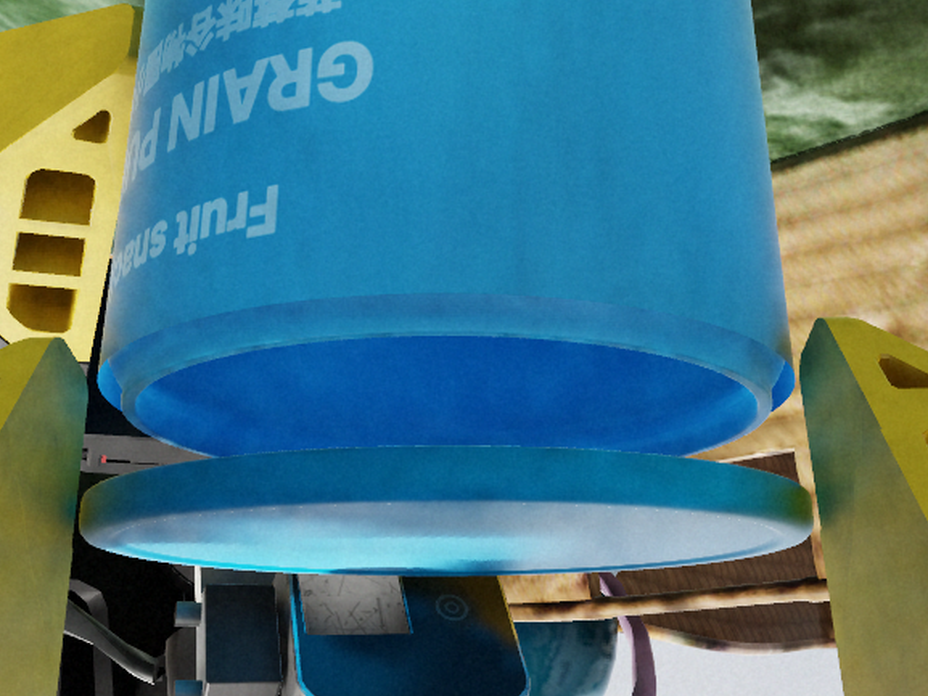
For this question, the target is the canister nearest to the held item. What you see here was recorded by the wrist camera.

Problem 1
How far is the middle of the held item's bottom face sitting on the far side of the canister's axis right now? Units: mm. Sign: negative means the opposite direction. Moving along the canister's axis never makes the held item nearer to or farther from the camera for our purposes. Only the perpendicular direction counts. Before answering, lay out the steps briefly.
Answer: Leading end at x=448, y=509, canister at x=447, y=425
Gap along the axis ≈ 10.5 mm
Pushed straight on, it lands at x=448, y=436
Its miss has a component of 11.0 px farther from the camera
Scale that way ≈ 1.51 px/mm
Offset = 11.0 / 1.51 = 7.3 mm
Answer: 7.3
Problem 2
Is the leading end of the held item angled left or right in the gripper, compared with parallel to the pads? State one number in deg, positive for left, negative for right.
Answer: -1
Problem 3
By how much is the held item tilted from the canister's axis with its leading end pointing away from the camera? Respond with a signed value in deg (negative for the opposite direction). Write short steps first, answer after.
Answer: If it were straight, the held item would be seen about 81° from end-on
It's seen about 83° from end-on
Its rear end leans 83 - 81 = 2° farther from the camera, so its leading end points closer to the camera
Answer: -2
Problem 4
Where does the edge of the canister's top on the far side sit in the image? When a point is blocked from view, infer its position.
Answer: x=447, y=481
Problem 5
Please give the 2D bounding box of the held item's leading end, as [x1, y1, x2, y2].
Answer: [84, 444, 810, 545]
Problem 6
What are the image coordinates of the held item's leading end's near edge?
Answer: x=448, y=443
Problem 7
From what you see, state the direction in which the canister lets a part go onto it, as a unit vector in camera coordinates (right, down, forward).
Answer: [0.00, -0.92, 0.39]
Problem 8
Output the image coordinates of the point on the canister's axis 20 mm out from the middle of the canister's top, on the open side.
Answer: x=447, y=572
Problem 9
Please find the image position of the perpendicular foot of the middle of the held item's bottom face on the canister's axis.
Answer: x=447, y=500
